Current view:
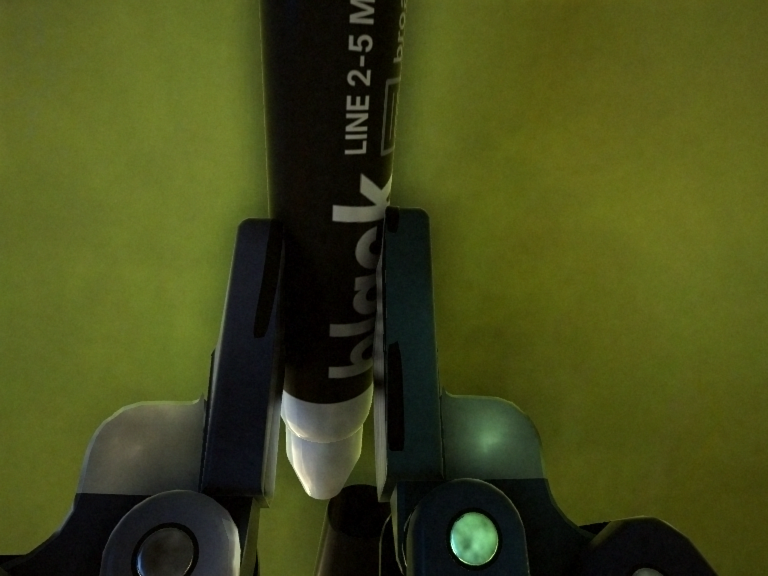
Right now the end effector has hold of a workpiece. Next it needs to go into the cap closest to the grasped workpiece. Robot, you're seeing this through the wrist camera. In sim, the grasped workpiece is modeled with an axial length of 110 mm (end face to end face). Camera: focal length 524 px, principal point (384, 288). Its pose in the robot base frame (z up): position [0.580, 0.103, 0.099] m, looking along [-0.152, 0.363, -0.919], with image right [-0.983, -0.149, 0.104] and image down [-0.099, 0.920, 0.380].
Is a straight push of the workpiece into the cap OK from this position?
Not yet. Swing the workpiece's tail end 2° to the right and 8° further from the camera, pivoting on its leading end. Shift the workpiece 9 mm to the right and 1 mm nearer to the camera. Then slide it straight in.

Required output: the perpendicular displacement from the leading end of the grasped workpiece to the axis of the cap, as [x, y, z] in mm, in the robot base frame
[-8.6, -0.3, 2.1]

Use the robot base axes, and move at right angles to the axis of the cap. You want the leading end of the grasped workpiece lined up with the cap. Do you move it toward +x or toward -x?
-x

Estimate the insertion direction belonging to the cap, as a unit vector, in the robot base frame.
[-0.03, 1.00, 0.02]

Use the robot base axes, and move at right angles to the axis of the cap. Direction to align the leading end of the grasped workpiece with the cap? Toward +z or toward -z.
+z

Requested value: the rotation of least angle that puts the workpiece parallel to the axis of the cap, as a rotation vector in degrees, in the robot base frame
[8, 0, -3]
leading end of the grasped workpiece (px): (323, 483)
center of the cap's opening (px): (363, 510)
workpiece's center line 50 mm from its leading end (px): (328, 261)
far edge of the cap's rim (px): (365, 485)
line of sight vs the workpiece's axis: 41°
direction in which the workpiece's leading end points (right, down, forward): [-0.07, 0.87, 0.48]
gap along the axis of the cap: 5 mm
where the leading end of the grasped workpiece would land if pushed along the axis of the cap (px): (321, 502)
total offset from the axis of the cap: 9 mm
